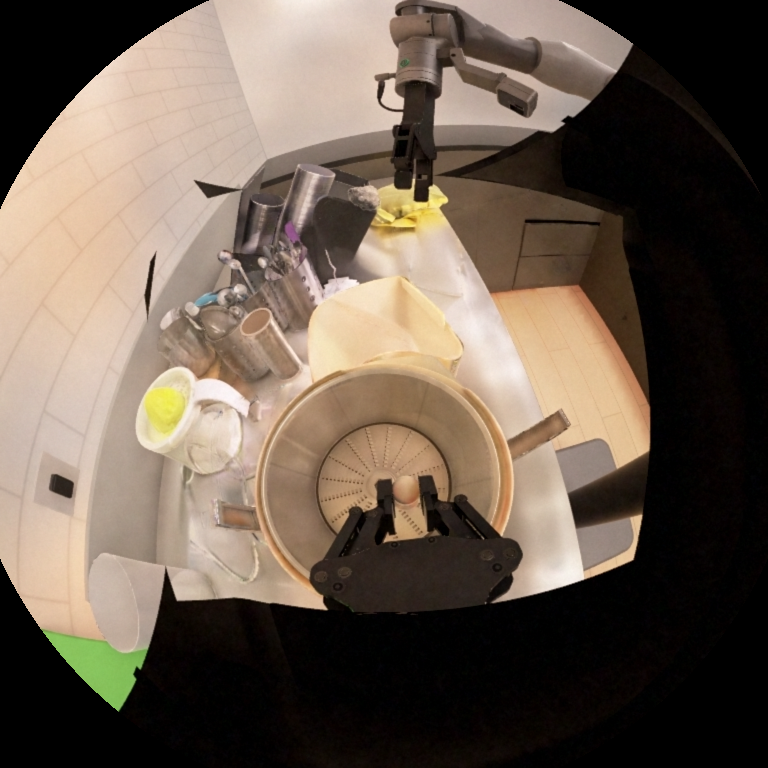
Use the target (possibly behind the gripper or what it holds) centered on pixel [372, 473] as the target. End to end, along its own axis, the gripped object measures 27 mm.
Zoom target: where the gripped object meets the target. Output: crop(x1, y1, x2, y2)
crop(200, 240, 670, 710)
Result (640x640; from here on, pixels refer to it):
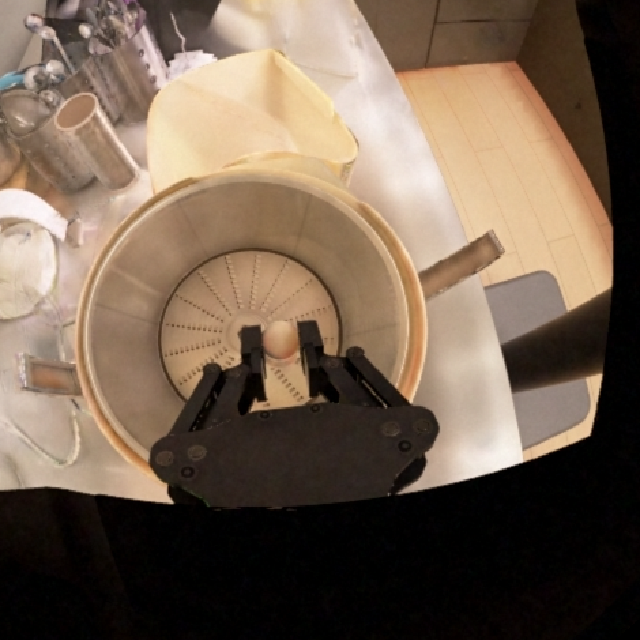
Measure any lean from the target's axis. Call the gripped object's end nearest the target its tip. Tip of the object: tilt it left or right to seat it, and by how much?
Right by 6.5°
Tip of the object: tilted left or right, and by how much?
Left by 6.5°
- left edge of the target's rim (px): (86, 316)
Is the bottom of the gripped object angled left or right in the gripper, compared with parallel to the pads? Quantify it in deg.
left, 1.7°
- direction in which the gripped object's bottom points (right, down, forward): [0.03, 0.48, 0.88]
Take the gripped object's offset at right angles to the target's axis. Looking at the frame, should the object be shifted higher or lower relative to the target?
Higher
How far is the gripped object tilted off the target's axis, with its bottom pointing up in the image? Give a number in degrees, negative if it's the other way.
2.1
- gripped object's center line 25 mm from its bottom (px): (280, 340)
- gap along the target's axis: 2 mm
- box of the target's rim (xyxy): [85, 176, 404, 486]
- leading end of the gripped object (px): (278, 347)
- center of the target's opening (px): (234, 318)
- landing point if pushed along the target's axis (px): (278, 347)
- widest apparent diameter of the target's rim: 321 px
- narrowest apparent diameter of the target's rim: 306 px
